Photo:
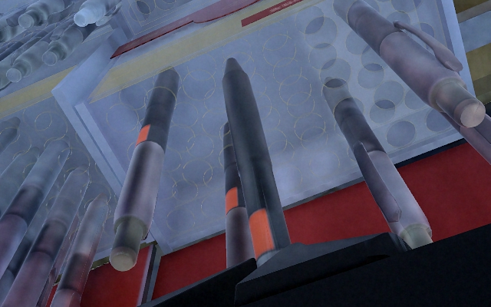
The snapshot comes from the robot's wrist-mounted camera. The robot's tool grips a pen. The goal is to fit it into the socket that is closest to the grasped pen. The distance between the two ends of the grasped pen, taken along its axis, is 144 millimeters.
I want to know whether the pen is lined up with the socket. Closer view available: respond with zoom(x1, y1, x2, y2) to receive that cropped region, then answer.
zoom(180, 20, 290, 130)
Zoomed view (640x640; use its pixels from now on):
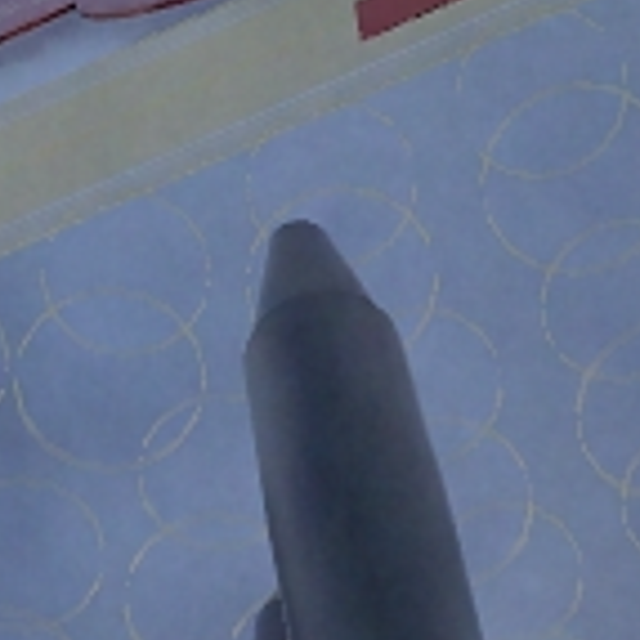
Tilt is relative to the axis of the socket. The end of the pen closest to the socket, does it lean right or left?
It leans left.
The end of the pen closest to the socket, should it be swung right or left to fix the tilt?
It should be swung right.
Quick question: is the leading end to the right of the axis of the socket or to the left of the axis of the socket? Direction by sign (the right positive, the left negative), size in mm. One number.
-3
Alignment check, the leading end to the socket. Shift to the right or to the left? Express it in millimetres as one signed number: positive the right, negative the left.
3
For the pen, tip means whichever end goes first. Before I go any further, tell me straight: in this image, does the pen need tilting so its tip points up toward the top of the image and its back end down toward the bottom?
No
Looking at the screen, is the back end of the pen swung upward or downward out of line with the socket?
downward
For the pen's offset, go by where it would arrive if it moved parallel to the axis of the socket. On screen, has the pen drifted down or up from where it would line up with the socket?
Up
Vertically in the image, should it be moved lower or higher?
Lower
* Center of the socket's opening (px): (341, 284)
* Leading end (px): (295, 235)
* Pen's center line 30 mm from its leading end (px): (360, 530)
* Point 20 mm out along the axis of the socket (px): (348, 365)
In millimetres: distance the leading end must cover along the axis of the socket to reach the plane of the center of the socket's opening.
Can't tell exactly from nearly end-on: probably 0 to 14 mm. A look from the side would settle it.
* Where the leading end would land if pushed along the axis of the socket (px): (295, 222)
